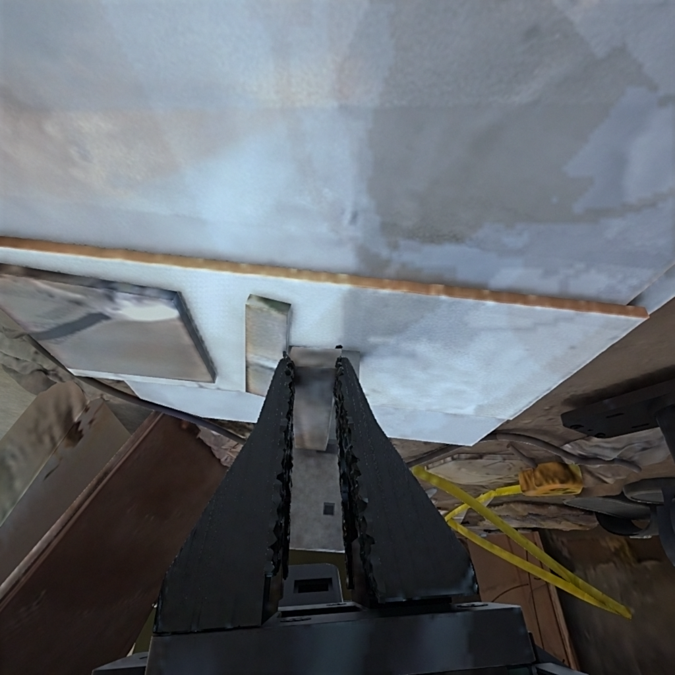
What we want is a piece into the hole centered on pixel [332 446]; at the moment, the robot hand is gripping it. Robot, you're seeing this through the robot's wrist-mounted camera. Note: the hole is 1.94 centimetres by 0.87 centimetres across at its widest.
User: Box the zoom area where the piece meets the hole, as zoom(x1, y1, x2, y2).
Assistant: zoom(250, 380, 370, 500)
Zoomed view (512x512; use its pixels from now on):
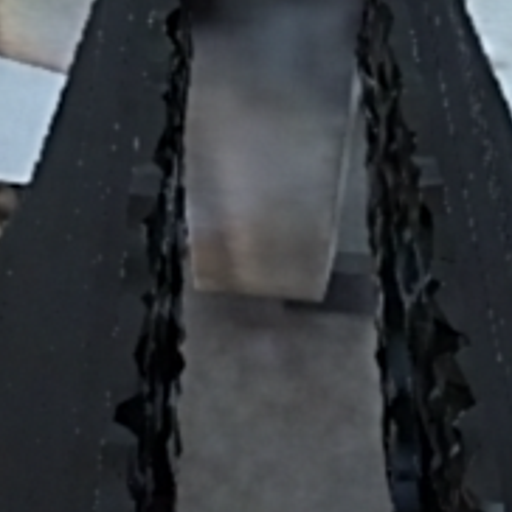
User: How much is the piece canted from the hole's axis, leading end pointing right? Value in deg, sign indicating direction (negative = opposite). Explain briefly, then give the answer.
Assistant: Leading end at (265, 269)
50 mm back along its center line: (267, 142)
If it were straight, that would be at (272, 138)
The difference has a component of 4.0 px left
At about 8.93 px/mm, that's 4.0 / 8.93 = 0.4 mm
Its rear end leans asin(0.4 / 50) = 0° that way
Answer: 0
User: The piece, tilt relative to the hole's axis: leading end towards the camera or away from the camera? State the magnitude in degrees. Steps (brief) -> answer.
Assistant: Leading end at (265, 269)
50 mm back along its center line: (267, 142)
If it were straight, that would be at (272, 138)
The difference has a component of 5.0 px towards the camera
At about 8.5 px/mm, that's 5.0 / 8.5 = 0.6 mm
Its rear end leans asin(0.6 / 50) = 1° that way, so its leading end points away from the camera
Answer: Away, 1 degree
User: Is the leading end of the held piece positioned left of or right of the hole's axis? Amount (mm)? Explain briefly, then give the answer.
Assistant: Leading end at (265, 269), hole at (353, 283)
Gap along the axis ≈ 0.6 mm
Pushed straight in, it lands at (265, 270)
Its miss has a component of 89.5 px left
Scale that way ≈ 7.17 px/mm
Offset = 89.5 / 7.17 = 12.5 mm
Answer: Left, 12.5 mm
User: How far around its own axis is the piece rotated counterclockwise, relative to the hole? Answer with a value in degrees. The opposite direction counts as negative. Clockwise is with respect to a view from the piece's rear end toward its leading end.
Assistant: -3
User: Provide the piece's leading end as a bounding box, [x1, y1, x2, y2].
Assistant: [194, 235, 334, 303]
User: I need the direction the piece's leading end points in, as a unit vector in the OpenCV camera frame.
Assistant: [-0.06, 0.53, 0.85]
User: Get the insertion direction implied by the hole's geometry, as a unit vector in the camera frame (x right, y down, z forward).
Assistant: [-0.07, 0.54, 0.84]
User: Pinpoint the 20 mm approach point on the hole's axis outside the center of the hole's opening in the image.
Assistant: (363, 239)
